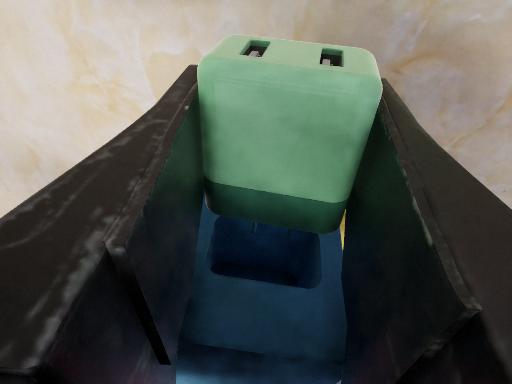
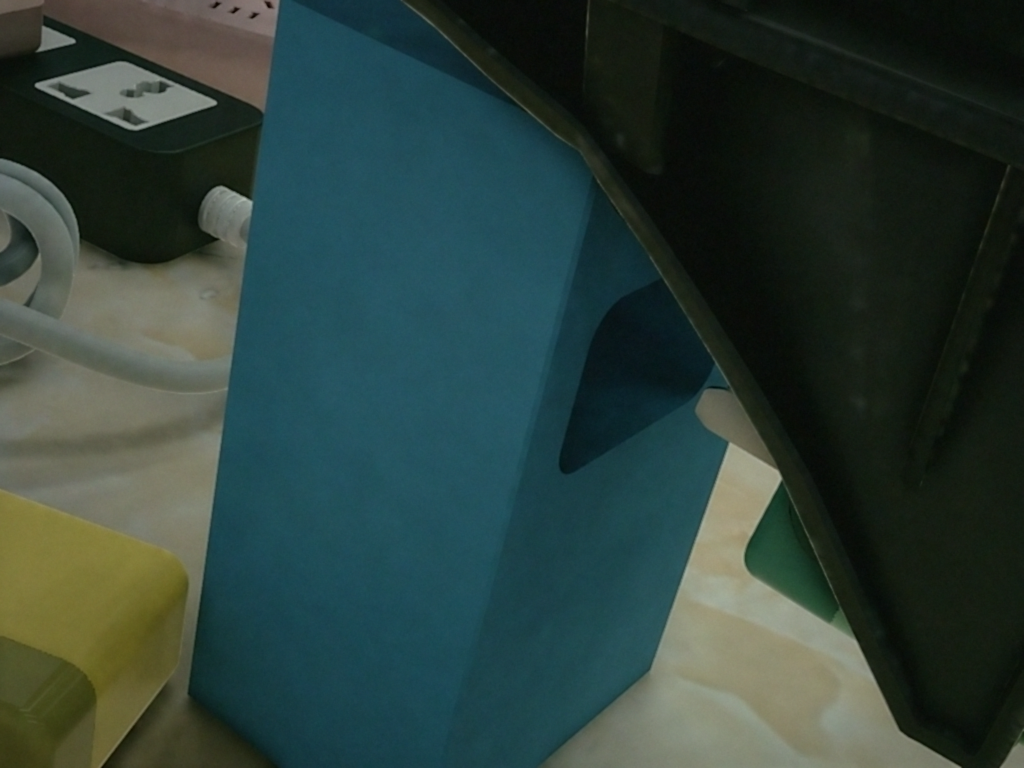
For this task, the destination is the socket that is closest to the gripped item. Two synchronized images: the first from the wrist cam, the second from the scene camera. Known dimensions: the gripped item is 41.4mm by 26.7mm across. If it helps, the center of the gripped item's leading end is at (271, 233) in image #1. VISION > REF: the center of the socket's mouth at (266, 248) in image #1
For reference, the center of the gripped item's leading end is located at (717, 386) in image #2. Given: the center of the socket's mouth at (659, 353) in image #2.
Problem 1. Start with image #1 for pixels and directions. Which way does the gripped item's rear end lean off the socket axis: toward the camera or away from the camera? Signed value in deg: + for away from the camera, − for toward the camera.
5
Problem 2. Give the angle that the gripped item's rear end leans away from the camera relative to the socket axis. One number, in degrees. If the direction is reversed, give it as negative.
5
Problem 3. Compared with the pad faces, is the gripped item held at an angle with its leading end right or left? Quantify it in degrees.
0°
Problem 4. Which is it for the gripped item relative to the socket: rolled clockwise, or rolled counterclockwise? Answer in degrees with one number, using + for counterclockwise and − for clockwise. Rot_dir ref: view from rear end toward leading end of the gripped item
-7
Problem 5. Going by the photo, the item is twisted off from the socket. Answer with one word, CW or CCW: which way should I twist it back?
CCW
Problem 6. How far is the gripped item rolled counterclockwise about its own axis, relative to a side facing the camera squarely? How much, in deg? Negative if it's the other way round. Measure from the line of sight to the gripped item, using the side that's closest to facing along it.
-4
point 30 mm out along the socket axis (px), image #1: (282, 194)
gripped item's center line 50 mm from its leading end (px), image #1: (287, 100)
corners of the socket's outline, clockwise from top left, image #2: (600, 307), (758, 231), (706, 390), (550, 486)
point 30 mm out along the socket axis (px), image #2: (846, 455)
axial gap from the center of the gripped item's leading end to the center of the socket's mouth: 9.8 mm
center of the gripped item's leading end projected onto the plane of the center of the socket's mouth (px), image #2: (658, 354)
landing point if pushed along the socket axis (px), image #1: (266, 248)
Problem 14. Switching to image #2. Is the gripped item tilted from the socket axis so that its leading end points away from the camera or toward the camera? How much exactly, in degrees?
toward, 8°
